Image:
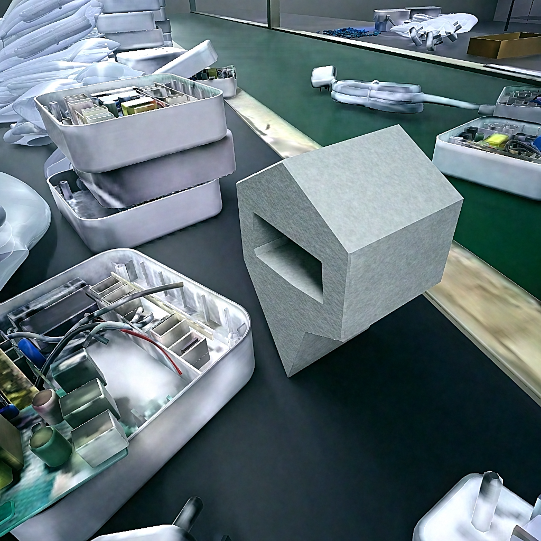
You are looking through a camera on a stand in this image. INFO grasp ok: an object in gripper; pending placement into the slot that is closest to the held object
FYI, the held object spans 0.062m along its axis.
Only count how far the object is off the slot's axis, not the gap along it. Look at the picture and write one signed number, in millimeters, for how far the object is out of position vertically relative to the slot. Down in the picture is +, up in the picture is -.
+15.2 mm

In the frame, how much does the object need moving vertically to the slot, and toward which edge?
15.2 mm, toward the top edge

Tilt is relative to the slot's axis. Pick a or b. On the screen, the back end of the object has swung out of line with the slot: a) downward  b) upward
a

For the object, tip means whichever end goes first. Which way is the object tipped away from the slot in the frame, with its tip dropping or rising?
rising

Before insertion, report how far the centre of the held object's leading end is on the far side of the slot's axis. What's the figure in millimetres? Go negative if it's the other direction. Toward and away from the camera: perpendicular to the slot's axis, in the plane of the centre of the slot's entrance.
16.5

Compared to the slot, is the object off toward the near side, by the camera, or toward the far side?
Toward the far side, 16.5 mm.

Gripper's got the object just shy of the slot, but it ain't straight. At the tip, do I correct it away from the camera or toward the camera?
Away
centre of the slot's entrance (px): [284, 256]
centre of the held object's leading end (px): [108, 395]
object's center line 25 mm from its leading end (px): [19, 447]
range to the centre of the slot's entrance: 12.8 cm
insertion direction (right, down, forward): [0.82, -0.37, 0.44]
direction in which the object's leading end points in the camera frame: [0.83, -0.45, 0.34]
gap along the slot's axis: 63.9 mm
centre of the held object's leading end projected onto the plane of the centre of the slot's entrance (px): [283, 305]
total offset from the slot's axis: 22.4 mm
